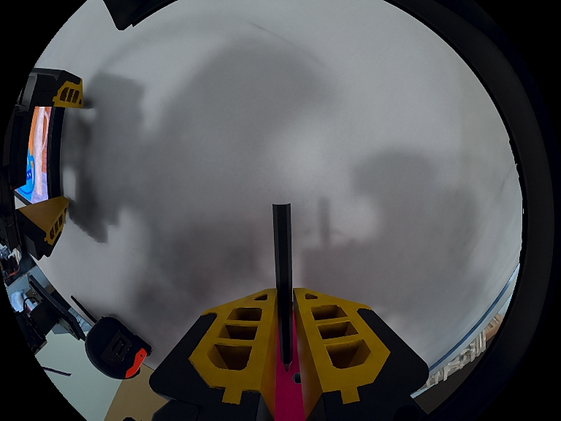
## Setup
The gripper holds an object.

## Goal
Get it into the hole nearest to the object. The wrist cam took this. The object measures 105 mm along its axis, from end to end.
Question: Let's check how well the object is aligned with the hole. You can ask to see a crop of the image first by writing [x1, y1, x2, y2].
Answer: [250, 321, 350, 421]
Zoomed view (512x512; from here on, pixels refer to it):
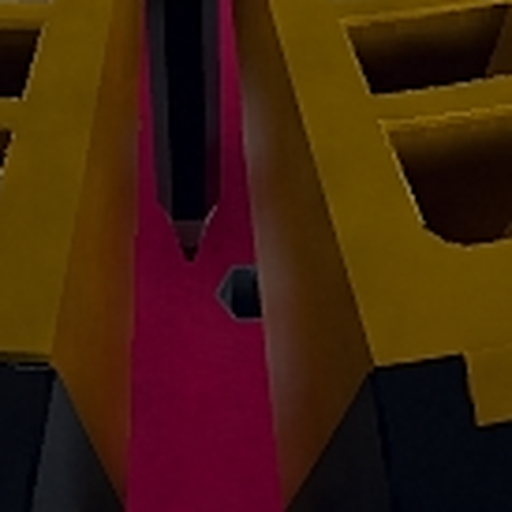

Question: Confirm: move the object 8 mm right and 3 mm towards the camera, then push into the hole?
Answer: No. Swing the object's rear end 9 deg towards the camera, pivoting on its leading end. Then make that move, and slide it straight in.

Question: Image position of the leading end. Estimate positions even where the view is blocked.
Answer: [190, 258]

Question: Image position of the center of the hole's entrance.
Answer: [253, 292]

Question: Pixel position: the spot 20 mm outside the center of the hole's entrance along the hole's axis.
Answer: [261, 225]

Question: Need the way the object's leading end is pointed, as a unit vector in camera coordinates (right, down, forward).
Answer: [0.04, 0.99, 0.14]

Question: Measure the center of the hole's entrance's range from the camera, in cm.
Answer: 14.2 cm

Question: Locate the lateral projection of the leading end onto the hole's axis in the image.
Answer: [255, 277]

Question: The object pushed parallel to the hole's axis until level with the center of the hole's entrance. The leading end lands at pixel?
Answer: [190, 273]
